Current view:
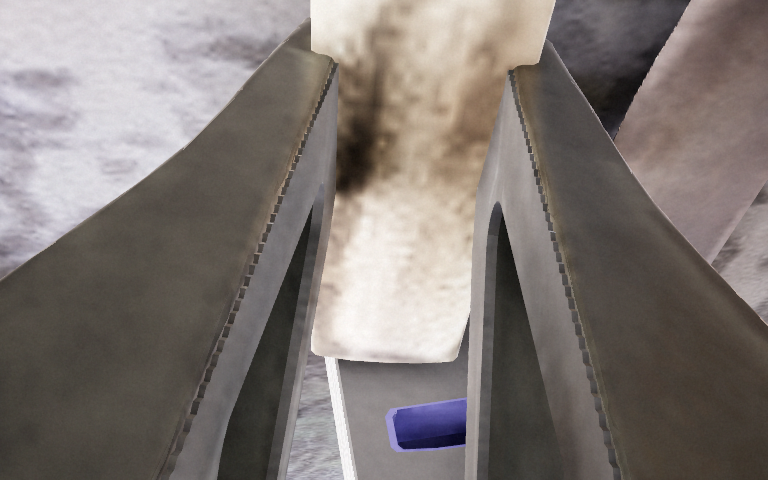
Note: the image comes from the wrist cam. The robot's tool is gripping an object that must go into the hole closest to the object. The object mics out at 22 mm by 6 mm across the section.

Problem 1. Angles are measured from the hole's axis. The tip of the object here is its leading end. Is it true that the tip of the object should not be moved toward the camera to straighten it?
Yes
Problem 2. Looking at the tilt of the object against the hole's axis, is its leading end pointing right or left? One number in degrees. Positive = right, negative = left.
1
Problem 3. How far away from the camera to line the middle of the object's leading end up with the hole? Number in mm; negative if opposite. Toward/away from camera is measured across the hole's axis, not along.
-6.1
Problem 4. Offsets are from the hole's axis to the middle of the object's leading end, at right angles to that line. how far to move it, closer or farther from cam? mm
closer, 6.1 mm
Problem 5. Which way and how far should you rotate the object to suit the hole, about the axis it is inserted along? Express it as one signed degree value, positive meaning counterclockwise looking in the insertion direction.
+12°
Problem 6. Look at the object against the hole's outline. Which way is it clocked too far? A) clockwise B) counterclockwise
A
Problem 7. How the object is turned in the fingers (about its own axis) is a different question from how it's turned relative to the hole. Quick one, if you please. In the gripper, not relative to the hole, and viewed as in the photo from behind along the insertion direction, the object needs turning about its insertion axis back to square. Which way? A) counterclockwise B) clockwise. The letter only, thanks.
B
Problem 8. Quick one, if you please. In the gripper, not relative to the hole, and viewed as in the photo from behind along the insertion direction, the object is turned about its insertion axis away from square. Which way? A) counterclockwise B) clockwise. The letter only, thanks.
A
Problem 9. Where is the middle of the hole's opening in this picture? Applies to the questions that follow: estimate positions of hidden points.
(469, 421)
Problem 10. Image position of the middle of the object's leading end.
(384, 344)
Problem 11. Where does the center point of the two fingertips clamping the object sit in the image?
(420, 67)
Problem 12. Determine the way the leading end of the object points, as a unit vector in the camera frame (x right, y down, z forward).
[-0.06, 0.57, 0.82]
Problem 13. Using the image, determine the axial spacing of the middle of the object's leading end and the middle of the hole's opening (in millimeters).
4.9
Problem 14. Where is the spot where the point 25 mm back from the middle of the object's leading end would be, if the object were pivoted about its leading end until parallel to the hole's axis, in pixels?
(397, 260)
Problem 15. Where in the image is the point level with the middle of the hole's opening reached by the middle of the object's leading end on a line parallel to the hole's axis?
(382, 358)
